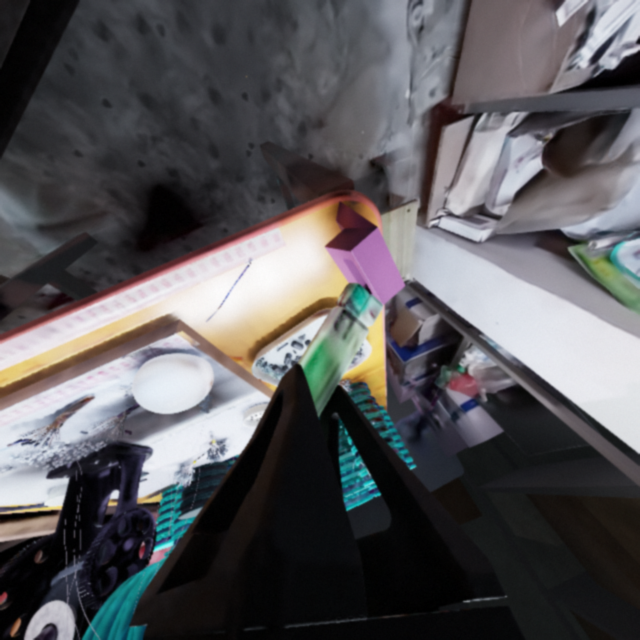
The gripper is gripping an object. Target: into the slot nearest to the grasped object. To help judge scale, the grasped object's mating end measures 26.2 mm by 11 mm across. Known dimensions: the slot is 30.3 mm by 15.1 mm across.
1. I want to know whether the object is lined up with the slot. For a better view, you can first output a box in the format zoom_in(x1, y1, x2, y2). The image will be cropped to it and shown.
zoom_in(230, 200, 460, 430)
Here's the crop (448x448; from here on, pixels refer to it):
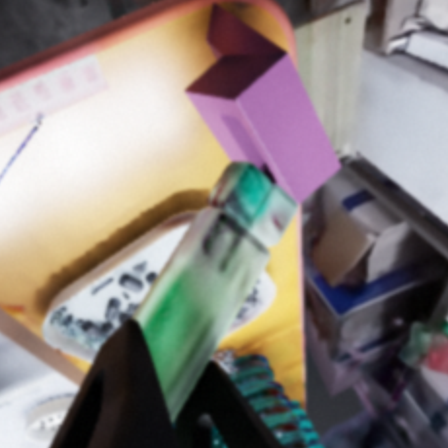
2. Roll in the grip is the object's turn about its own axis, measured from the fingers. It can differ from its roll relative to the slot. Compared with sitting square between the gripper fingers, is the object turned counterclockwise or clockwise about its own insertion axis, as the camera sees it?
Clockwise
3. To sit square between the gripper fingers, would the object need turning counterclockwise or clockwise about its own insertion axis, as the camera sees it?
Counterclockwise
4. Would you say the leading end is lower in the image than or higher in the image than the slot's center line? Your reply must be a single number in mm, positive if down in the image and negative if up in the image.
12
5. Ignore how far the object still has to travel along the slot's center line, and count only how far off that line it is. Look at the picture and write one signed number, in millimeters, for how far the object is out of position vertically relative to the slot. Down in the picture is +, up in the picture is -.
+12 mm
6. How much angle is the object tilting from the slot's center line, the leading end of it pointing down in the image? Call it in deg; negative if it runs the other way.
-16
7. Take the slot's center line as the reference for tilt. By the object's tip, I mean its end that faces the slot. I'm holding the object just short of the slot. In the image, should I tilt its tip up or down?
Down
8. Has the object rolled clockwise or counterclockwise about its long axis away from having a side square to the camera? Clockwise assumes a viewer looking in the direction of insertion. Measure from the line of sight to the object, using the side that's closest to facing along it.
clockwise
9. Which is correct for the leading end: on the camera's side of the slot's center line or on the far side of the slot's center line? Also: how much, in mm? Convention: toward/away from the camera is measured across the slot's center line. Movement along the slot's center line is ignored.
Unclear from this view: somewhere between 21 mm to the camera's side and 11 mm to the camera's side. A closer look or another angle would help.
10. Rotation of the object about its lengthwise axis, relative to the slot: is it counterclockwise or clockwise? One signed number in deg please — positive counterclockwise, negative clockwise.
4
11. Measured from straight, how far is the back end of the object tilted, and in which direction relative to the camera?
6°, toward the camera
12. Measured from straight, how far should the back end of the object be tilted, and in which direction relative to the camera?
6°, away from the camera
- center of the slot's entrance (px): [249, 150]
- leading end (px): [268, 181]
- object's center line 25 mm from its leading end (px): [227, 249]
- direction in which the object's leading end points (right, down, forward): [0.53, -0.84, 0.10]
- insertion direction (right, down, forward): [0.75, -0.66, -0.01]
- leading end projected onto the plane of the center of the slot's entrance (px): [282, 169]
